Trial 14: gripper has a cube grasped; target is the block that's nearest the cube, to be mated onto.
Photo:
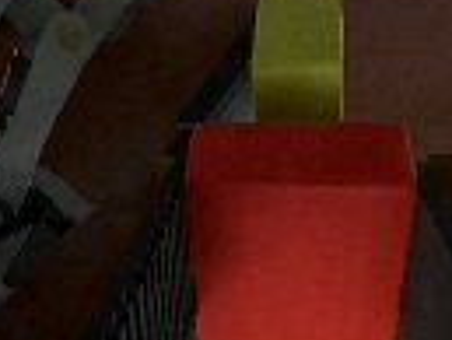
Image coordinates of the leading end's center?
(297, 210)

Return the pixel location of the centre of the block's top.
(297, 155)

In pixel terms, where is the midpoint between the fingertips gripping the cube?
(298, 234)

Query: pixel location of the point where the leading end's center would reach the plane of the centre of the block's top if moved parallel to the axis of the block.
(298, 174)

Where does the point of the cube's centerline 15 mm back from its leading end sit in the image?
(297, 276)

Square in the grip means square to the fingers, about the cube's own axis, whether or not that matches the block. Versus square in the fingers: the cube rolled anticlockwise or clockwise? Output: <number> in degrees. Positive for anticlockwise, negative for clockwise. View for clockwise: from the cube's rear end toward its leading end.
-0.7

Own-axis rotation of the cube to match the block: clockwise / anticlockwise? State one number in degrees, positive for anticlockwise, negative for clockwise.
1.9

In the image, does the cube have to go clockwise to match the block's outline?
No.

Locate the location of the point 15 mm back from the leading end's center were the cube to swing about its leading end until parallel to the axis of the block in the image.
(296, 276)

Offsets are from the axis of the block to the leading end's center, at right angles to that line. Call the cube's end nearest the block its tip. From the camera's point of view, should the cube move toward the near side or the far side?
Toward the near side.
